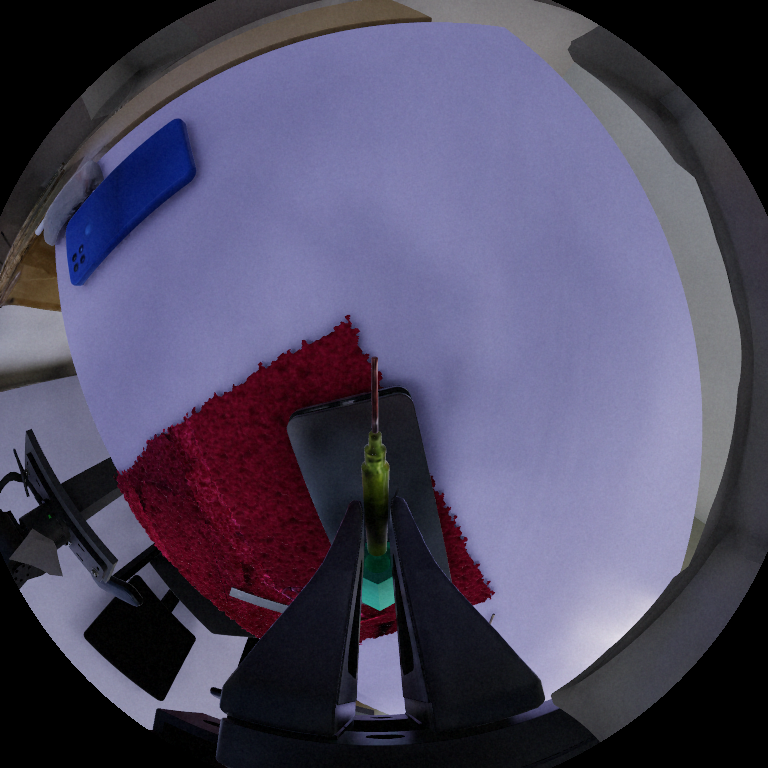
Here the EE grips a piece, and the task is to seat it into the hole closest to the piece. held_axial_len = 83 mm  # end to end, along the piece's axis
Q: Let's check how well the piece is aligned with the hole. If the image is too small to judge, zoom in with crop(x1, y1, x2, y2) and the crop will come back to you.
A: crop(320, 500, 420, 600)
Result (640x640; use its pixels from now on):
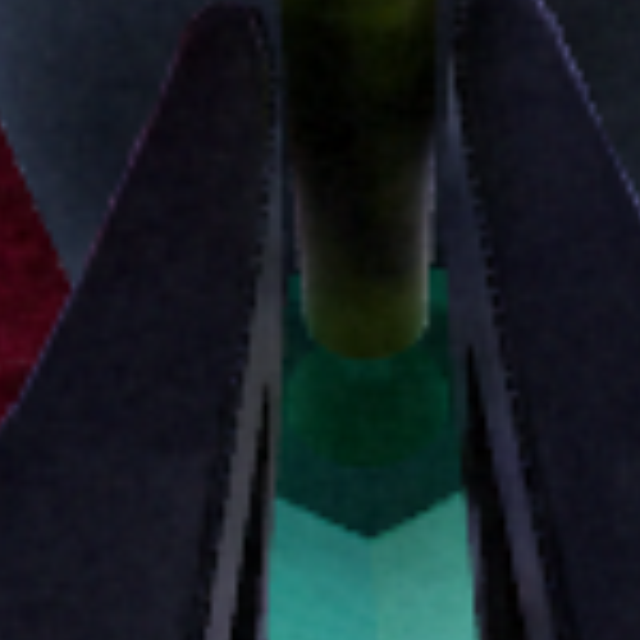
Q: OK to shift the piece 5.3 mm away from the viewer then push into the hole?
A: Not yet. That move goes the wrong way. Tilt the piece's rear end 6 deg toward the viewer, pivoting on its leading end. Shift the piece 5.3 mm toward the viewer. Then push it straight in.
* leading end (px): (365, 315)
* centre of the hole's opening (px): (366, 399)
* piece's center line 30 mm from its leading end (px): (359, 19)
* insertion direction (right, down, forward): [0.01, 0.86, 0.50]
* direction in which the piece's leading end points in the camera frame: [0.00, 0.91, 0.41]
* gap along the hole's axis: 2.3 mm
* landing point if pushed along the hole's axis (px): (366, 330)
